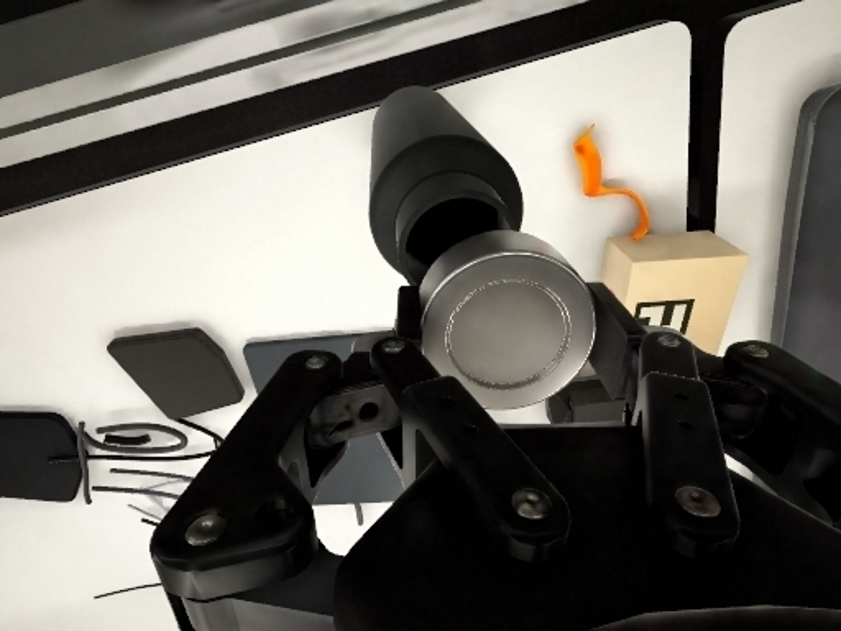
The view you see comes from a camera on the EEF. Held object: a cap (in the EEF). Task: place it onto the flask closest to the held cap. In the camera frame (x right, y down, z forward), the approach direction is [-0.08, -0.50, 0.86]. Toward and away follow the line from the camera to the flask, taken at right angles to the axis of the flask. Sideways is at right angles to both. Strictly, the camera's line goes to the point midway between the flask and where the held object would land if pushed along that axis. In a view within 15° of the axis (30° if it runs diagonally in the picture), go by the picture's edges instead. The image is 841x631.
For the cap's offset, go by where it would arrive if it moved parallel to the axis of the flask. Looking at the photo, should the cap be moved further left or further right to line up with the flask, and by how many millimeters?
Further left, 4.9 mm
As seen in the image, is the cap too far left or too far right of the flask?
Too far right
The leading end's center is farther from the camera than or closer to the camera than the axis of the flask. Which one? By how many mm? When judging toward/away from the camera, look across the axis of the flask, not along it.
farther, 12.3 mm
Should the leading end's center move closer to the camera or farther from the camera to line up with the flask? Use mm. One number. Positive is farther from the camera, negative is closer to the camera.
-12.3
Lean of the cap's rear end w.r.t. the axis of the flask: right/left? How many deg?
left, 1°
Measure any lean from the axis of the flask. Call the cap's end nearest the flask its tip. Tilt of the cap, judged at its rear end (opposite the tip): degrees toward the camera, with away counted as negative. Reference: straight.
5°
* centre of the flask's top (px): (459, 252)
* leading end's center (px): (496, 308)
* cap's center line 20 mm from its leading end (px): (507, 335)
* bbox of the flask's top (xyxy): [398, 190, 521, 306]
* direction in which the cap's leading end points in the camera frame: [-0.02, -0.43, 0.90]
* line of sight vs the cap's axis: 27°
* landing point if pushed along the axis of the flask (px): (481, 273)
